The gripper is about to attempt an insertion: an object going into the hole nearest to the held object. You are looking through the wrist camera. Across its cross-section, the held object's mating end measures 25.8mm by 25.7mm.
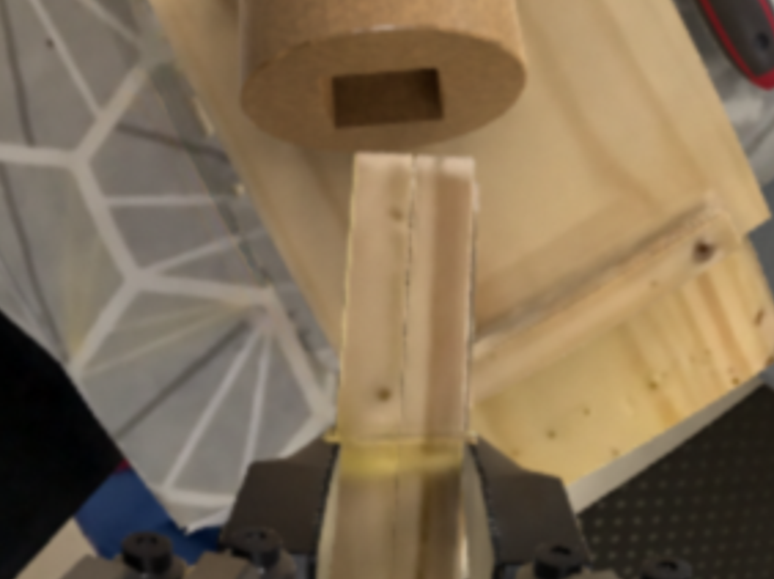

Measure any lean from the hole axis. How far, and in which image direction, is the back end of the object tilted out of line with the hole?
8.2° to the left
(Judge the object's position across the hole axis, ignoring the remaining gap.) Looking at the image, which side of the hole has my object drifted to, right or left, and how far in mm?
Right, 5.4 mm
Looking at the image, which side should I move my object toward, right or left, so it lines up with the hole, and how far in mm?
Left, 5.4 mm
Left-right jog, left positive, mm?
5.4 mm
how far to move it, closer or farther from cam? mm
farther, 4.6 mm
